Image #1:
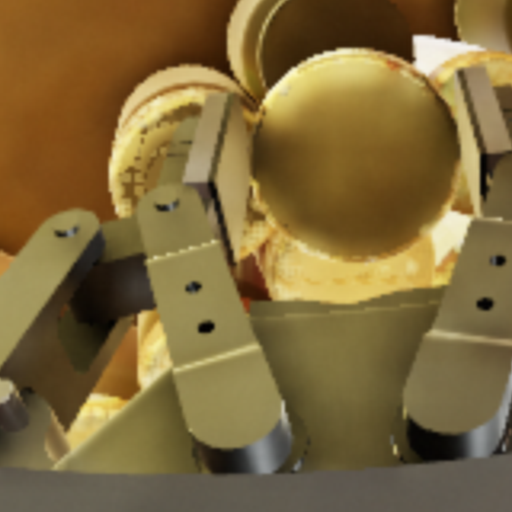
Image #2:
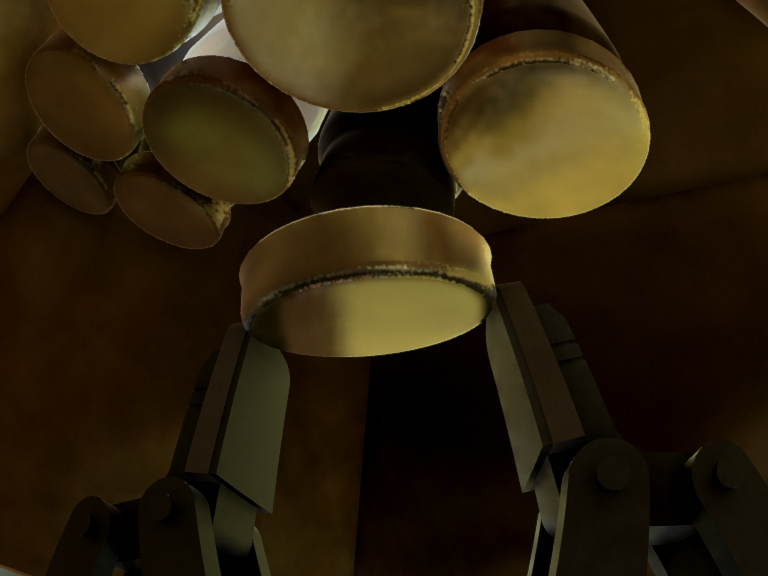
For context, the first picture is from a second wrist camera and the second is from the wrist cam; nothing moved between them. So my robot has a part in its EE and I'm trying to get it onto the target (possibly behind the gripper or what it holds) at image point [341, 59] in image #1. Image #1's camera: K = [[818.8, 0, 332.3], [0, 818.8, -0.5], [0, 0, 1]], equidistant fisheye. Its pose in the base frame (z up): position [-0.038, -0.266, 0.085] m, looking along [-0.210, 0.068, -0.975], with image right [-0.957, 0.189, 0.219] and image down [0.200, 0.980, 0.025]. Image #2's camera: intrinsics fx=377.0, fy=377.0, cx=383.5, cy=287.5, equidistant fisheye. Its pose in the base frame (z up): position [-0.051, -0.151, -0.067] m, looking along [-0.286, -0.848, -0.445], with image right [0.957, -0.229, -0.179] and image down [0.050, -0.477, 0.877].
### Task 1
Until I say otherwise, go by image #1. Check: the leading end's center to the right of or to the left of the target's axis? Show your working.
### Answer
Leading end at (355, 154), target at (341, 59)
Gap along the axis ≈ 32.3 mm
Pushed straight on, it lands at (327, 130)
Its miss has a component of 14.8 px to the left
Scale that way ≈ 3.51 px/mm
Offset = 14.8 / 3.51 = 4.2 mm
Final answer: Left

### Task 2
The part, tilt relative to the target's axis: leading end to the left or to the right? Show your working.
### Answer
Leading end at (355, 154)
10 mm back along its center line: (354, 160)
If it were straight, that would be at (366, 163)
The difference has a component of 11.6 px to the left
At about 4.23 px/mm, that's 11.6 / 4.23 = 2.7 mm
Its tail end leans asin(2.7 / 10) = 16° that way, so its leading end points to the right
Final answer: Right

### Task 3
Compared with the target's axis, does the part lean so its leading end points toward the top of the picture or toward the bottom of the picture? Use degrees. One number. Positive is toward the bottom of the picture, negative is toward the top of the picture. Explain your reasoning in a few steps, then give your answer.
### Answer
Leading end at (355, 154)
10 mm back along its center line: (354, 160)
If it were straight, that would be at (366, 163)
The difference has a component of 3.0 px toward the top of the picture
At about 4.23 px/mm, that's 3.0 / 4.23 = 0.7 mm
Its tail end leans asin(0.7 / 10) = 4° that way, so its leading end points toward the bottom of the picture
Final answer: +4

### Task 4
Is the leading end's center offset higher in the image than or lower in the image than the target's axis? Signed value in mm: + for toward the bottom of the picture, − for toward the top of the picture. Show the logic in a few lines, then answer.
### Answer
Leading end at (355, 154), target at (341, 59)
Gap along the axis ≈ 32.3 mm
Pushed straight on, it lands at (327, 130)
Its miss has a component of 71.1 px toward the bottom of the picture
Scale that way ≈ 3.55 px/mm
Offset = 71.1 / 3.55 = 20.0 mm
Final answer: +20.0
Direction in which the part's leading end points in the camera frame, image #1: [0.06, 0.05, 1.00]
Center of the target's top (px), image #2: (379, 214)
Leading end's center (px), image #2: (366, 278)
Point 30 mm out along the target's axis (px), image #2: (358, 305)
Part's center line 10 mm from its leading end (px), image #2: (370, 324)
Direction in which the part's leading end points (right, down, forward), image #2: [-0.10, -0.91, 0.40]
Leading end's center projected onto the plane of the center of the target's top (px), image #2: (392, 167)

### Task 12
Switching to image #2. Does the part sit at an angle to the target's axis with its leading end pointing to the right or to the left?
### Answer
Left

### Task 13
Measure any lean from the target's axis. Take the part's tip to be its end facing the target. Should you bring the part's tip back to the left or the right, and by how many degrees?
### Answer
The right, 16°

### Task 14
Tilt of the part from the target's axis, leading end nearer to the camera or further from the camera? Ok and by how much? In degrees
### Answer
Nearer, 1°
